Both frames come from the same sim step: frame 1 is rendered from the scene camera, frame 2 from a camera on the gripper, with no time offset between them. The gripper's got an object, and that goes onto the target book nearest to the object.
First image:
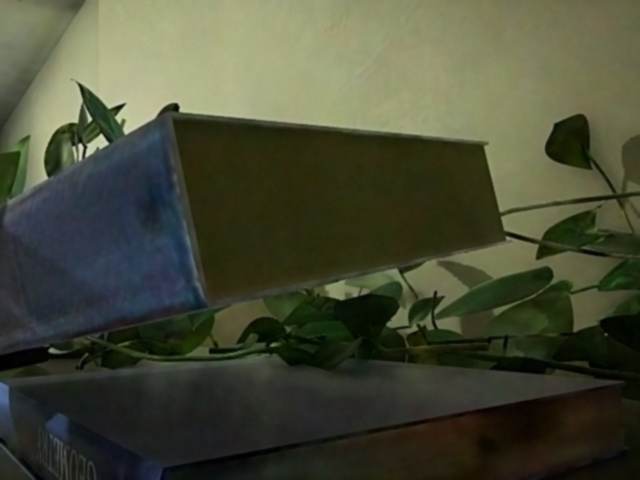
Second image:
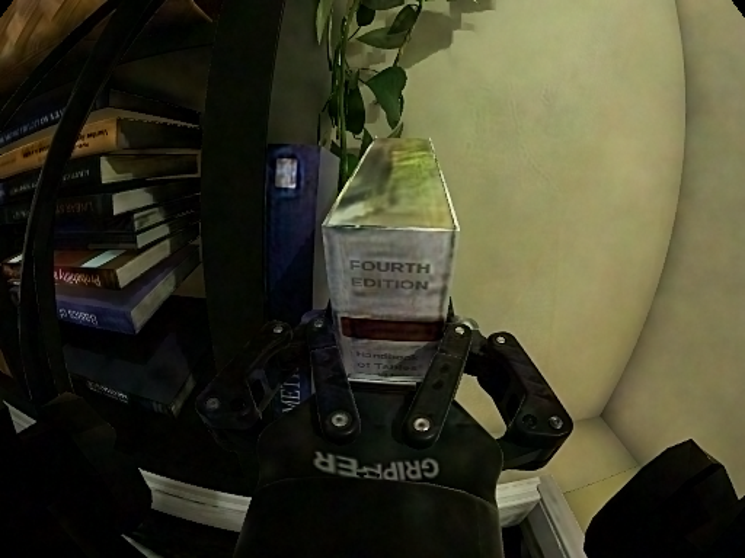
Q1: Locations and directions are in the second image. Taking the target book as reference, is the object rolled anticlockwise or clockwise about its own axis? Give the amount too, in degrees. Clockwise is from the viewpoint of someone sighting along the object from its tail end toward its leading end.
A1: 16° anticlockwise
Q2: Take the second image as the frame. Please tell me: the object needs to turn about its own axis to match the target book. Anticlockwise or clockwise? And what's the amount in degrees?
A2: 16° clockwise
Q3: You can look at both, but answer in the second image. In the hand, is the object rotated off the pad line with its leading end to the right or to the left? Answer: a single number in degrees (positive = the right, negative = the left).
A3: -88
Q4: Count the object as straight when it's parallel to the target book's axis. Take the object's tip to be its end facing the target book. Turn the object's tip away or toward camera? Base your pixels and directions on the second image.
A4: toward
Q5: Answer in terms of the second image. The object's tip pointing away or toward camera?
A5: away
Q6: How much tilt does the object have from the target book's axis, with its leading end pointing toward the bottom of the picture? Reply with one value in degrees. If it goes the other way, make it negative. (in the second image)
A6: 0
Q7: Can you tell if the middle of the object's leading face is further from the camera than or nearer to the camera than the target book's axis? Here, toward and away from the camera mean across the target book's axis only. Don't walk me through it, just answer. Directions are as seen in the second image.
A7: nearer
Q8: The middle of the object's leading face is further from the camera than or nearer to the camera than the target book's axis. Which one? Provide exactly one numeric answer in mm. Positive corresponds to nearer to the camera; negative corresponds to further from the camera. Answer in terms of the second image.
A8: 27.5
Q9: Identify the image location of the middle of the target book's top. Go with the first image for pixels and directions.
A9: (266, 380)
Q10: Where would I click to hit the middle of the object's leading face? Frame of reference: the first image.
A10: (208, 309)
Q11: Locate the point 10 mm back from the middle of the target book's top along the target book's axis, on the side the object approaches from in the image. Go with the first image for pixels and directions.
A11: (266, 360)
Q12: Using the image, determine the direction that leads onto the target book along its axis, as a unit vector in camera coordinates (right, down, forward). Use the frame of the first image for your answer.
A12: [0.03, 0.99, -0.10]
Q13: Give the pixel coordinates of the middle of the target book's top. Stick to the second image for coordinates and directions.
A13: (324, 298)
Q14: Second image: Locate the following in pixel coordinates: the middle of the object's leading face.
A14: (365, 300)
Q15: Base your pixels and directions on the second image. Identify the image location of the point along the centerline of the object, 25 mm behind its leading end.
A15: (395, 302)
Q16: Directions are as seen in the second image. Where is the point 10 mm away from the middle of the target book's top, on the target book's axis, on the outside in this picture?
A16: (335, 299)
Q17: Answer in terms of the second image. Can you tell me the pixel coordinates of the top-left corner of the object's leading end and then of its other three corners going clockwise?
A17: (375, 136), (377, 322), (355, 466), (321, 221)
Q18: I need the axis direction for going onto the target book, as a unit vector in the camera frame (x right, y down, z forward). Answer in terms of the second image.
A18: [-0.99, -0.07, -0.08]
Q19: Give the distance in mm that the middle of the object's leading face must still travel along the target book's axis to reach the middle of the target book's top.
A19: 35.6 mm
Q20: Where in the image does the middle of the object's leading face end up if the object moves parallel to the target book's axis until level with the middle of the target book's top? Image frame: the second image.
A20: (322, 297)
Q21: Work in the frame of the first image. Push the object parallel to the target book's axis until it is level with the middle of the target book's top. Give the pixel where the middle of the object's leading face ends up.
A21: (209, 383)
